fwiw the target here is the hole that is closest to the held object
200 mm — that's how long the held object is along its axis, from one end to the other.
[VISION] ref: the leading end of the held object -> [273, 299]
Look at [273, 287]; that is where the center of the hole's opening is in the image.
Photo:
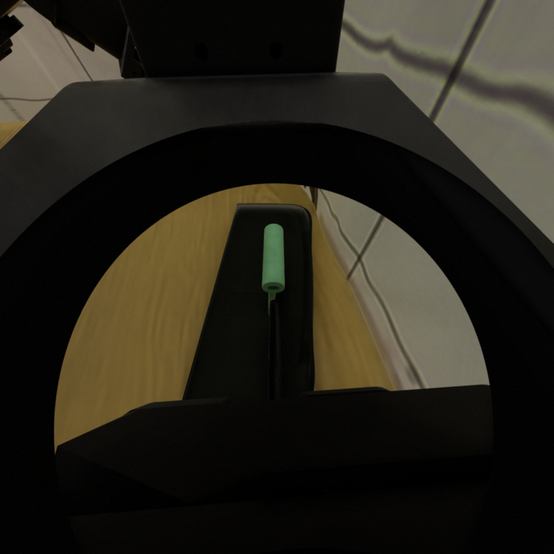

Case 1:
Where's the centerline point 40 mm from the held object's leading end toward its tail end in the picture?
[273, 379]
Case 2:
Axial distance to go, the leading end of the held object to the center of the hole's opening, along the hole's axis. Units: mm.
8.5 mm
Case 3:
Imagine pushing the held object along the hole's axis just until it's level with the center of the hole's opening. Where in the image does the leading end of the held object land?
[273, 286]
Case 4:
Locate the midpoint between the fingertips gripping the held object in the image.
[275, 443]
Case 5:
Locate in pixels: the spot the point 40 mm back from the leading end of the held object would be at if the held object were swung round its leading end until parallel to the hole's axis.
[273, 380]
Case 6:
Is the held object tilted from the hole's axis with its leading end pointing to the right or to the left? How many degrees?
0°
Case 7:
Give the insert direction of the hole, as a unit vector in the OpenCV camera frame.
[0.00, -0.84, 0.54]
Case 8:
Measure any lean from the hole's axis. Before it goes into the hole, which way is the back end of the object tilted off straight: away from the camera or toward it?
The back end is tilted 15° away from the camera.
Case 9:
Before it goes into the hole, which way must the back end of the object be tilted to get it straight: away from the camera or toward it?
The back end must be tilted 15° toward the camera.
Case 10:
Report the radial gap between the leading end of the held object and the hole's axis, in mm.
1.6 mm
